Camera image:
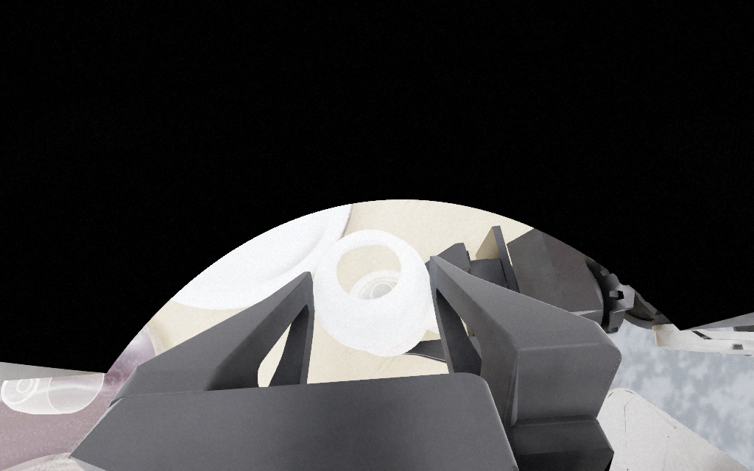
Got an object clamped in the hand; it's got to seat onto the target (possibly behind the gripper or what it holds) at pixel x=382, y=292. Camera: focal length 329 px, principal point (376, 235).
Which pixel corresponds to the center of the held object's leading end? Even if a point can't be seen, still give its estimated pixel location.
(372, 290)
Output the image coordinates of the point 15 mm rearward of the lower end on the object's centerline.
(370, 277)
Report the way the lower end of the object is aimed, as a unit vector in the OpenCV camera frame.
[0.05, 0.51, 0.86]
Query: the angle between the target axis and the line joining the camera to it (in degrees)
12
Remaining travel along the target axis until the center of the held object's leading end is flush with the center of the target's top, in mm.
Unclear from nearly end-on: about 12 to 29 mm. A side view would help.
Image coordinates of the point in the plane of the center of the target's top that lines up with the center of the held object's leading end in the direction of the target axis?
(373, 298)
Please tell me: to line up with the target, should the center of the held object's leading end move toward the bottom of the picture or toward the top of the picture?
Up
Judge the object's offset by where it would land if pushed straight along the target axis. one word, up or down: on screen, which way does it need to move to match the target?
up
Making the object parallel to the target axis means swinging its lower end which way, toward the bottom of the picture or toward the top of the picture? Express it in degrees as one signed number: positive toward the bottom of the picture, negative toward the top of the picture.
-8
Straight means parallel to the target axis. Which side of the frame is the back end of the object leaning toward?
Left
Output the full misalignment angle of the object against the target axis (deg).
9
